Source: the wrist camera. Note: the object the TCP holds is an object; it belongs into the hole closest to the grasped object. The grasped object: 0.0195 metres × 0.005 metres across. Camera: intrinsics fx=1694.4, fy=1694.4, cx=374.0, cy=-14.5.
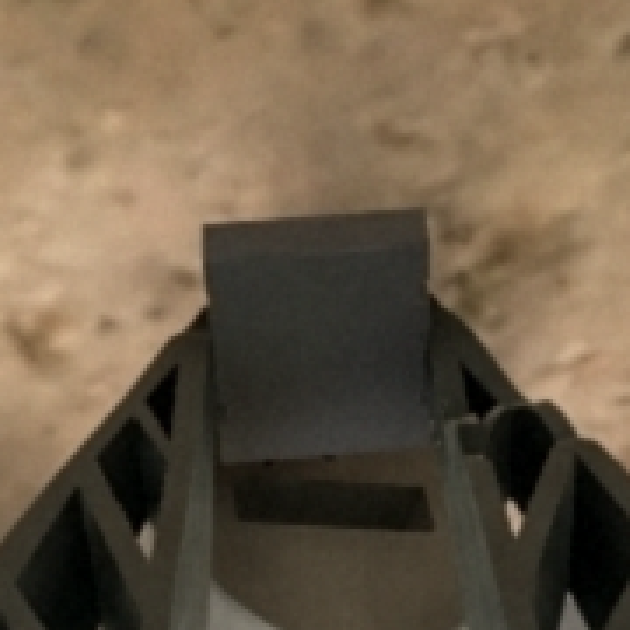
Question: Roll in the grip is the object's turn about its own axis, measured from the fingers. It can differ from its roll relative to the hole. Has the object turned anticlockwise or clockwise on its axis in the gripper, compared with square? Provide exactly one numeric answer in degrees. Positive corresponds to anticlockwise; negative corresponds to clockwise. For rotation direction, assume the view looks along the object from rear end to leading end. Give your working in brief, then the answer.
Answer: Across its leading end, its midline runs from (257, 464) to (393, 452)
Square in the fingers, that would run from (257, 463) to (393, 453)
So it's rolled about 1° anticlockwise
=> 1

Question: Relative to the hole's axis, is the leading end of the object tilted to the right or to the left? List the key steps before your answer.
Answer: Leading end at (325, 458)
20 mm back along its center line: (317, 304)
If it were straight, that would be at (394, 308)
The difference has a component of 70.6 px to the left
At about 11.21 px/mm, that's 70.6 / 11.21 = 6.3 mm
Its rear end leans asin(6.3 / 20) = 18° that way, so its leading end points to the right
=> right

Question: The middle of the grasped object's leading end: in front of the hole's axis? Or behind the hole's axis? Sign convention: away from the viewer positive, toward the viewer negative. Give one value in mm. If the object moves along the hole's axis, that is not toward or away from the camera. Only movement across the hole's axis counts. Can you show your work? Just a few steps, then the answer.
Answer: Leading end at (325, 458), hole at (334, 503)
Gap along the axis ≈ 3.2 mm
Pushed straight in, it lands at (315, 480)
Its miss has a component of 12.0 px away from the viewer
Scale that way ≈ 7.69 px/mm
Offset = 12.0 / 7.69 = 1.6 mm
=> 1.6

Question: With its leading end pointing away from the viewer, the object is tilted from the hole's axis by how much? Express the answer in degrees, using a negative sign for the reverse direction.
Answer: 8

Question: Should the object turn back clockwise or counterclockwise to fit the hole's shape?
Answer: counterclockwise

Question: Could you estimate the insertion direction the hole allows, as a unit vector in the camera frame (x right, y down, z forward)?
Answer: [-0.32, 0.81, 0.49]

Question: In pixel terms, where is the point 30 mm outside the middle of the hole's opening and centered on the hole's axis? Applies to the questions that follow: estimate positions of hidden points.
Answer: (441, 275)
